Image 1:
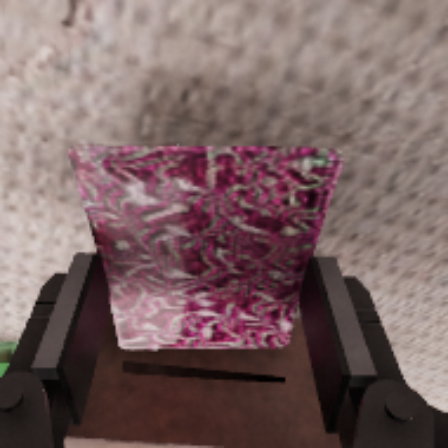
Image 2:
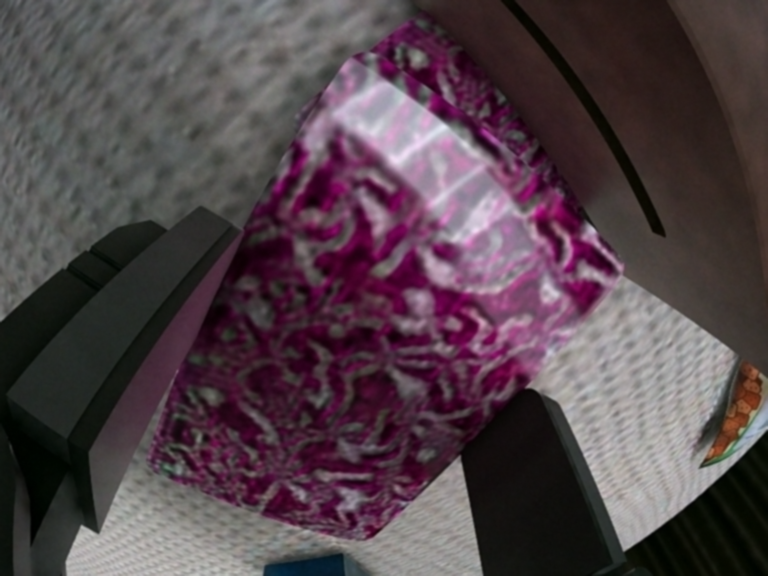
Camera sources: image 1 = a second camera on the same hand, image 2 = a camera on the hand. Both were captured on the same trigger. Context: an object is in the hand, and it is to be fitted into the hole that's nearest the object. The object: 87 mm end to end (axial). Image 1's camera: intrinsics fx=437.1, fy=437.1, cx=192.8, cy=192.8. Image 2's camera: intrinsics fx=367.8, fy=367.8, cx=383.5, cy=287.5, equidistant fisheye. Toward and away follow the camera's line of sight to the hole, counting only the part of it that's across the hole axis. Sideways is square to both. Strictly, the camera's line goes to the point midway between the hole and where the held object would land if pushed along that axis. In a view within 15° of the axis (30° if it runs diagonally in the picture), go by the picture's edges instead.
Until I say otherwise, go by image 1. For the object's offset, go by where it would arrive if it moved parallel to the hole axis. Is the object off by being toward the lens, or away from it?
Away from the lens, 1.0 mm.
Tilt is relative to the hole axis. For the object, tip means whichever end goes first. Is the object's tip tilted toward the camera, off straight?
No.
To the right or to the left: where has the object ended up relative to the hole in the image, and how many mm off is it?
To the left, 4.3 mm
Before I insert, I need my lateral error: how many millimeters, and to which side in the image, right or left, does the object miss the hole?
4.3 mm, left
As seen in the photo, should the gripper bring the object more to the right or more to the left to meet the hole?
It should bring it more to the right.
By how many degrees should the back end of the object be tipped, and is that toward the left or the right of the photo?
10°, toward the right.
